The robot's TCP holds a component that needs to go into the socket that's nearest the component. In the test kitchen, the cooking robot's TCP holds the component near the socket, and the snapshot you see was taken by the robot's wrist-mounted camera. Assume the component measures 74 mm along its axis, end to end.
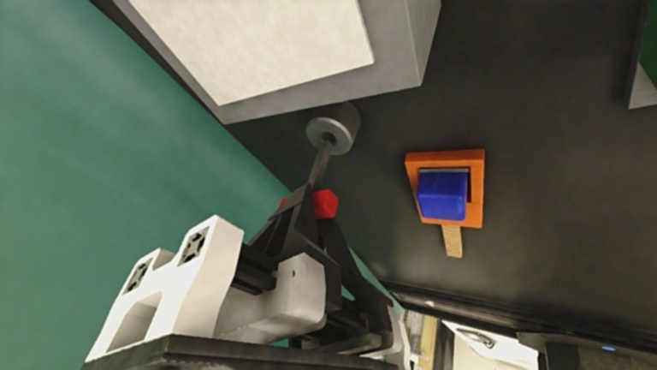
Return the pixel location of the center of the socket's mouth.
[327, 139]
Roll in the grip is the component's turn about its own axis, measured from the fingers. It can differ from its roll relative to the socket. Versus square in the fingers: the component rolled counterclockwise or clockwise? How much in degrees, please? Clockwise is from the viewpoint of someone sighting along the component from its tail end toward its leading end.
Hard to tell from this view: probably between 21° clockwise and 18° counterclockwise. A closer look or another angle would help.
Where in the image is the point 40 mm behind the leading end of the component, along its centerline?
[315, 179]
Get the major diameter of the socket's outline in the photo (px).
19 px
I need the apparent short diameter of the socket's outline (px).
12 px
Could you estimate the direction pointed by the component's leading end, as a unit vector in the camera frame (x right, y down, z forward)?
[0.22, -0.79, 0.57]
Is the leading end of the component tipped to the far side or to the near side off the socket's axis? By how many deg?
far side, 5°
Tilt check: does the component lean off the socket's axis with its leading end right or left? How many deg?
left, 6°
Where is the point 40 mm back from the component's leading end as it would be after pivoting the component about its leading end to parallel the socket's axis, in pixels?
[309, 178]
